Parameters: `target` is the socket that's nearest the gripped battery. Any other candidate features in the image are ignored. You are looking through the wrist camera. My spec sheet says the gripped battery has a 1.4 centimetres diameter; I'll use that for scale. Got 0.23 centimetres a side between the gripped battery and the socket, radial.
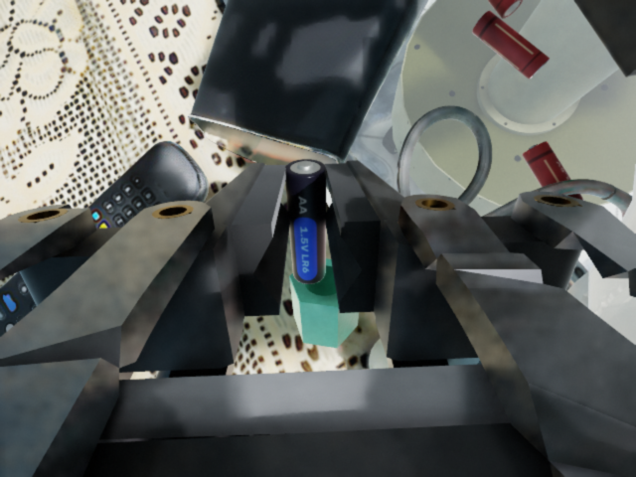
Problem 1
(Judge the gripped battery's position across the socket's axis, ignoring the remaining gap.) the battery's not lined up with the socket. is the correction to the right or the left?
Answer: to the right
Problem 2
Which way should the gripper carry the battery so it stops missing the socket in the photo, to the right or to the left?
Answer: It should carry it to the right.
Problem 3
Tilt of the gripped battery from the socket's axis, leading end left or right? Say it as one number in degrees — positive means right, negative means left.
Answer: -1
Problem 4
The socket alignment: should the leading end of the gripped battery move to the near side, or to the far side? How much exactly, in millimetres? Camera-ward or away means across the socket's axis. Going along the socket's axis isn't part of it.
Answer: 2 mm to the far side
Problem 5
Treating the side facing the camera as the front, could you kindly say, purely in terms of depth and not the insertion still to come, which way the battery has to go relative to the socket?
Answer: Toward the back
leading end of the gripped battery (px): (309, 273)
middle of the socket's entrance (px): (324, 279)
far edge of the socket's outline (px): (323, 265)
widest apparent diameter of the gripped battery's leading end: 33 px
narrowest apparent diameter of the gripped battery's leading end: 23 px
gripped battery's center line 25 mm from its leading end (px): (307, 225)
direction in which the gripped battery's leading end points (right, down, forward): [0.01, 0.79, 0.61]
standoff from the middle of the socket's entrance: 7 mm
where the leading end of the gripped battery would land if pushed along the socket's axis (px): (309, 283)
